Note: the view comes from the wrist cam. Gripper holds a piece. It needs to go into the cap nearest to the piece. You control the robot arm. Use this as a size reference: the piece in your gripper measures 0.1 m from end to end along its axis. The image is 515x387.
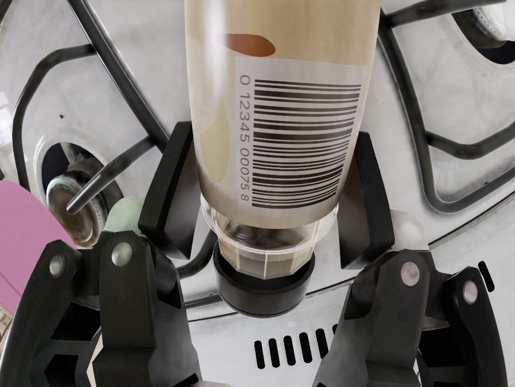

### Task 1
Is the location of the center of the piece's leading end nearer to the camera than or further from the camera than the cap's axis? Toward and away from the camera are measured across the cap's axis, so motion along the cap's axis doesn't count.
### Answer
Nearer
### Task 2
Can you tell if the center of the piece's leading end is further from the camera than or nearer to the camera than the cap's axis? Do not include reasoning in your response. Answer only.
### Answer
Nearer
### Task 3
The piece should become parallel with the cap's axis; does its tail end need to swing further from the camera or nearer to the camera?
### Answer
Further
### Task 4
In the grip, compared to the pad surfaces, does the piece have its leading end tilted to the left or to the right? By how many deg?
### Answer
0 degrees
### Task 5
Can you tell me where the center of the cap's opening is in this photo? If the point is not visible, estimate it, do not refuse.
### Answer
[264, 252]
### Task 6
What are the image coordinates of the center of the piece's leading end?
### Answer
[266, 237]
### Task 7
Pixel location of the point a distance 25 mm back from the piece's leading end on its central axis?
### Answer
[270, 186]
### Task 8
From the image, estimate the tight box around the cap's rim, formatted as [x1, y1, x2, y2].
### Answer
[217, 223, 311, 290]
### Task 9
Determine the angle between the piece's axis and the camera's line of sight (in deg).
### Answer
41 degrees
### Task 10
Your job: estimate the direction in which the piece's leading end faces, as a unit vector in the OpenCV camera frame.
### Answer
[-0.03, 0.78, 0.63]
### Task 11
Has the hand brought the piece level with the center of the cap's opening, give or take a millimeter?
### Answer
No
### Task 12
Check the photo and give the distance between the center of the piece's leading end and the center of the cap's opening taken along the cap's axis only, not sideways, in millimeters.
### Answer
10.0 mm
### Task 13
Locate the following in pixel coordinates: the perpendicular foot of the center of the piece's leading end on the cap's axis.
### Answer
[266, 234]
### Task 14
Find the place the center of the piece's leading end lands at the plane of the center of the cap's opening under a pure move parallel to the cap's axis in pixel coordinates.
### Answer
[264, 255]
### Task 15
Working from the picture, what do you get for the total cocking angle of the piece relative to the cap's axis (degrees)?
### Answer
9 degrees
